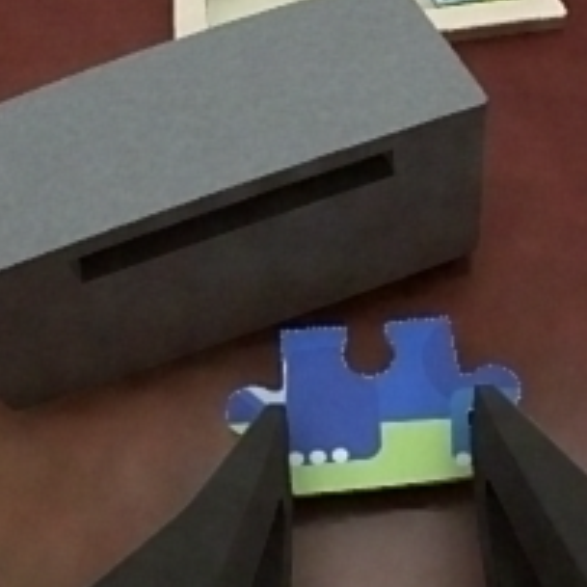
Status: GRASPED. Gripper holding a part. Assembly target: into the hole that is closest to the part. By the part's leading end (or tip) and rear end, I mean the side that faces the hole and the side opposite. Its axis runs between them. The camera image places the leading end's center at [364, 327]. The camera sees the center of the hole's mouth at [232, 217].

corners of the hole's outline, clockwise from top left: [66, 261], [392, 148], [395, 175], [82, 284]
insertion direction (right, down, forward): [-0.36, -0.73, 0.58]
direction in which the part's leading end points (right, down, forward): [-0.13, -0.79, 0.60]
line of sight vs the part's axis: 62°
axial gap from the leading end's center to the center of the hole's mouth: 11 mm
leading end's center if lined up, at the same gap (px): [251, 274]
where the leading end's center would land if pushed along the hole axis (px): [343, 277]
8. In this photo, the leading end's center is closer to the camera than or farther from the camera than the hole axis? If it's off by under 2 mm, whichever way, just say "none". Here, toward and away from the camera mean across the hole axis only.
farther
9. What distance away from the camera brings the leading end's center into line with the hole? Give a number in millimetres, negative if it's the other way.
-27
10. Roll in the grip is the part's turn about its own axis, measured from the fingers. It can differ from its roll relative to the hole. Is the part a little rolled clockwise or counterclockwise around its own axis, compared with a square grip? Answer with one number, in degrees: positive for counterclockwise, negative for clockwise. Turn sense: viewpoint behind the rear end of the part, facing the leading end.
-2
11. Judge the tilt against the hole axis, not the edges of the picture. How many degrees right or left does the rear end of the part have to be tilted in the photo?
14° right.
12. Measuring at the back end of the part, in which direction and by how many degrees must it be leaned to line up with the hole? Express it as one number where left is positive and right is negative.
-14°
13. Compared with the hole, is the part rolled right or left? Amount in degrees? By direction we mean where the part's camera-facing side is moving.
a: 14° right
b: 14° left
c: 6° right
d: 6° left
c
